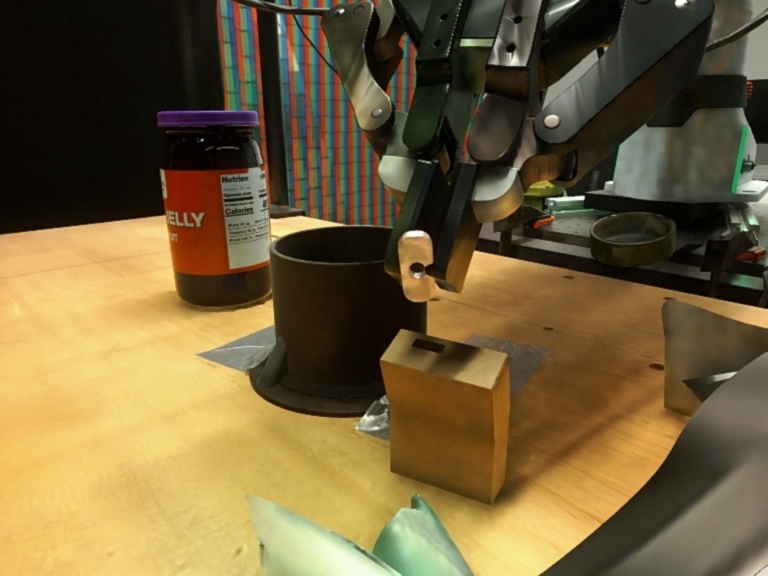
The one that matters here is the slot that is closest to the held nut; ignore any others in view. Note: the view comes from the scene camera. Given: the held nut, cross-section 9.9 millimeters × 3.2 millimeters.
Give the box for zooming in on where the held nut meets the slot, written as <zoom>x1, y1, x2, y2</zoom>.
<zoom>290, 160, 500, 370</zoom>
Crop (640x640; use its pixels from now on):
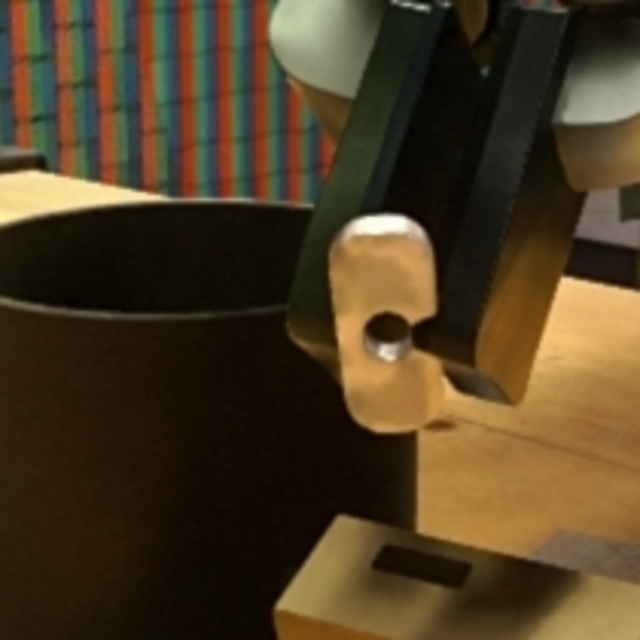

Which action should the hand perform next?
Turn the held nut 25 degrees clockwise, as seen from its back end. Then guide it straight in.

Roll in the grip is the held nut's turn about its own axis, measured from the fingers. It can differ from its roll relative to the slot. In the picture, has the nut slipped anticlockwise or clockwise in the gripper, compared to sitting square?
anticlockwise

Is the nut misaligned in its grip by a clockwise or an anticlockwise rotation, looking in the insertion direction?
Anticlockwise

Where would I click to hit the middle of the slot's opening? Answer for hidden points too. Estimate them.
(421, 566)

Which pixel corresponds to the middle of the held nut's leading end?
(398, 424)

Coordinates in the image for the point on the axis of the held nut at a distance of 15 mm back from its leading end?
(385, 303)

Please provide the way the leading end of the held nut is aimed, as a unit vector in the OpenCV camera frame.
[0.12, 0.80, 0.59]

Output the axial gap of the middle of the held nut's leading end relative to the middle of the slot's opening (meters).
0.020 m

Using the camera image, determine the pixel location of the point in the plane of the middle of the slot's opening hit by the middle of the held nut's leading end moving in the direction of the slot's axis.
(418, 568)

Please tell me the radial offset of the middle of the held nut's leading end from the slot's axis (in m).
0.000 m
